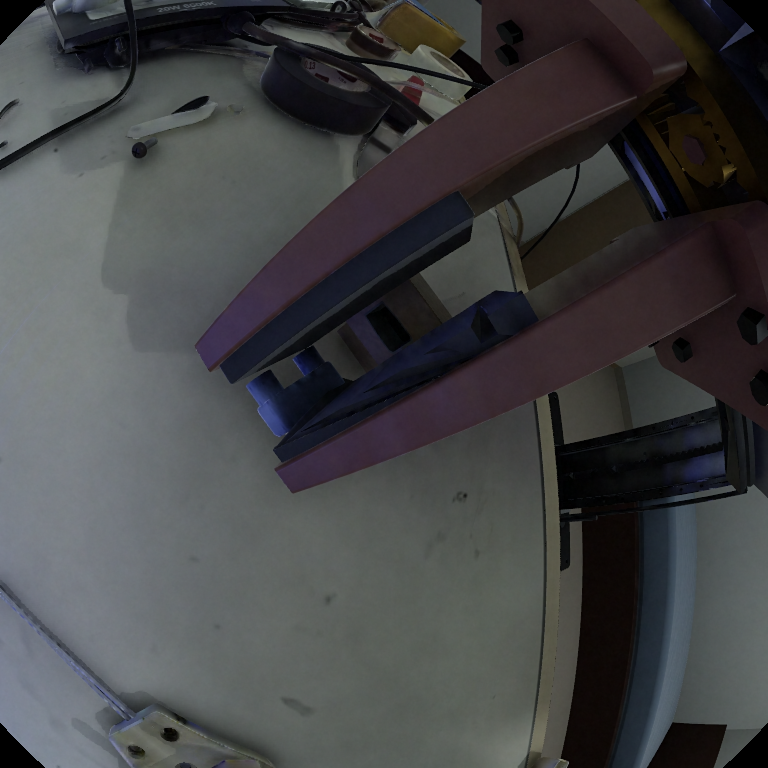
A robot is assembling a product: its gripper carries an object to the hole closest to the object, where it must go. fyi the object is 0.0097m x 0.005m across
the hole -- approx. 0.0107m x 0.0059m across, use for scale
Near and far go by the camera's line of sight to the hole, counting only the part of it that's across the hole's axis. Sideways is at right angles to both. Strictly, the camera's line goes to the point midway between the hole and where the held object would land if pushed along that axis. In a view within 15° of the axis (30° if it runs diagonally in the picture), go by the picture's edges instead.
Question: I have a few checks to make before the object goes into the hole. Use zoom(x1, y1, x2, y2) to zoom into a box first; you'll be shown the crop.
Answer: zoom(190, 230, 450, 490)
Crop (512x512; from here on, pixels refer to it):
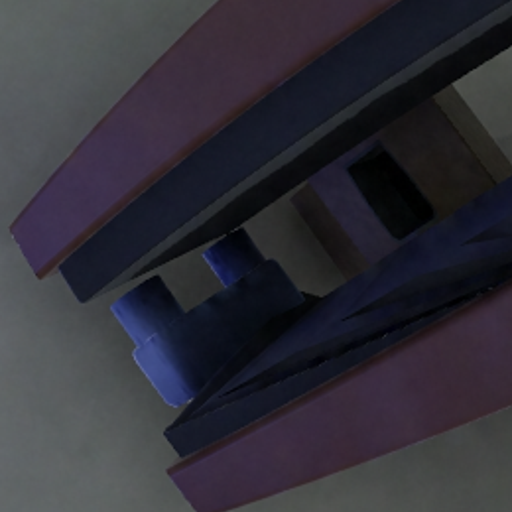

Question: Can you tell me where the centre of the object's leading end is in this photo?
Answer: (268, 271)

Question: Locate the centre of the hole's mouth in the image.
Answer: (390, 192)

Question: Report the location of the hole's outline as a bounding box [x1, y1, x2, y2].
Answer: [343, 140, 437, 244]

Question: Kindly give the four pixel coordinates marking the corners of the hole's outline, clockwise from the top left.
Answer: (343, 171), (381, 140), (437, 215), (398, 244)

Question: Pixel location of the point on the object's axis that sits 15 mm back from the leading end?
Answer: (172, 337)

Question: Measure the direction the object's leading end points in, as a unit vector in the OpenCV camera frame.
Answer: [0.39, -0.39, 0.84]

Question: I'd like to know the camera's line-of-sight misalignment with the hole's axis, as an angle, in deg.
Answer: 20 degrees

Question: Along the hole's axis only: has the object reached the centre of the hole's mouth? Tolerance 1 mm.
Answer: no

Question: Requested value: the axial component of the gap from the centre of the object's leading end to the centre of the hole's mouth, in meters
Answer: 0.0181 m

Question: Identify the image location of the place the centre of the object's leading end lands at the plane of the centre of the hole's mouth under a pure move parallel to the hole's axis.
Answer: (336, 229)

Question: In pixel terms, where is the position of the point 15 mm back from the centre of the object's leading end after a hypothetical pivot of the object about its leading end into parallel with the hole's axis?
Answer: (184, 325)

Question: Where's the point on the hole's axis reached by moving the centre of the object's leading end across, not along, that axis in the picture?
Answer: (332, 227)

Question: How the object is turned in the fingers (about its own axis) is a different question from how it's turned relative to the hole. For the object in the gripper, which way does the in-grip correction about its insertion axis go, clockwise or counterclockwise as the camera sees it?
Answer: clockwise

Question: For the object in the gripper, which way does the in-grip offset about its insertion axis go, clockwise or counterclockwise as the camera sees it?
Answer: counterclockwise

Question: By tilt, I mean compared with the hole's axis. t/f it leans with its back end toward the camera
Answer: false

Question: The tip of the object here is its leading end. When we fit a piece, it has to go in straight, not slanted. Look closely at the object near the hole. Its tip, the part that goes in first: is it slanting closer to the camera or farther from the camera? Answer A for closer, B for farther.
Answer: A

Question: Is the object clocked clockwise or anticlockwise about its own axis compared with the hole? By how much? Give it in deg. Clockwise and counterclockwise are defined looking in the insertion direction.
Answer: clockwise, 2 degrees

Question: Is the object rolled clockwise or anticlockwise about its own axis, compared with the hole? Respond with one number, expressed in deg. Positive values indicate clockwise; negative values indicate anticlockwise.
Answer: 2

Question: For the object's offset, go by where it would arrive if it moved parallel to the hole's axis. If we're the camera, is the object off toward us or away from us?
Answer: away from us

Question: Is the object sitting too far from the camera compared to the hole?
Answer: Yes
